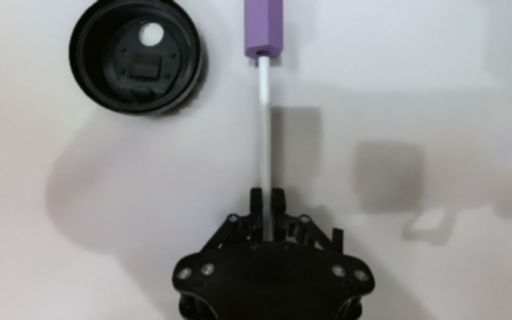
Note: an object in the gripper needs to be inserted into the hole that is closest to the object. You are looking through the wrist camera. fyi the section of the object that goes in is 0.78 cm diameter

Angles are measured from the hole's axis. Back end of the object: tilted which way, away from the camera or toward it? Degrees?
Away from the camera, 1.7°
